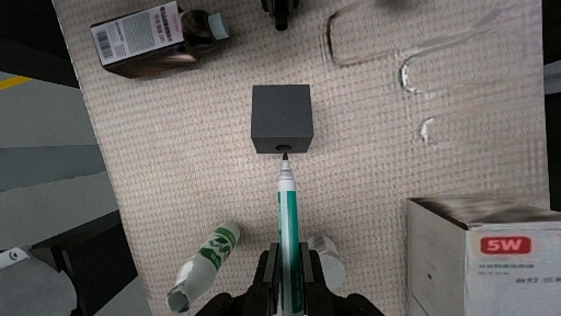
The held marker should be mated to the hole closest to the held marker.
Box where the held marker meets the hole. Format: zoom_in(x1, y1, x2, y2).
zoom_in(220, 110, 330, 220)
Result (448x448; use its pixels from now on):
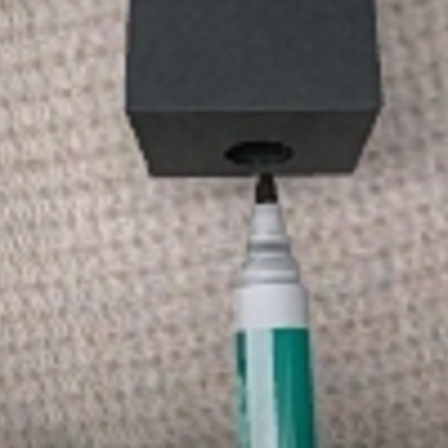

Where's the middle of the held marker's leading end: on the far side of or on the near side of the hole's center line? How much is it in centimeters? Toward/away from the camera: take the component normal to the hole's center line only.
Hard to tell from this view: somewhere between 1.20 cm to the near side and 0.00 cm. A closer look or another angle would help.

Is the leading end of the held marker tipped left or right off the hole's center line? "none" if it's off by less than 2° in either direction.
none

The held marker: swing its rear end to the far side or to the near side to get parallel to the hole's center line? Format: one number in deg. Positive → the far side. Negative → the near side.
-2

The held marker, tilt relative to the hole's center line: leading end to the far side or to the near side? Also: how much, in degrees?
near side, 2°
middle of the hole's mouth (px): (259, 154)
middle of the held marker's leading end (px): (265, 172)
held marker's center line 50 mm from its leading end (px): (276, 401)
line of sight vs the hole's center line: 68°
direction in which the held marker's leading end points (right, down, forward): [-0.04, -0.96, 0.29]
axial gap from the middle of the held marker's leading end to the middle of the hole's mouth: 0.71 cm
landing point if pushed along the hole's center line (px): (264, 143)
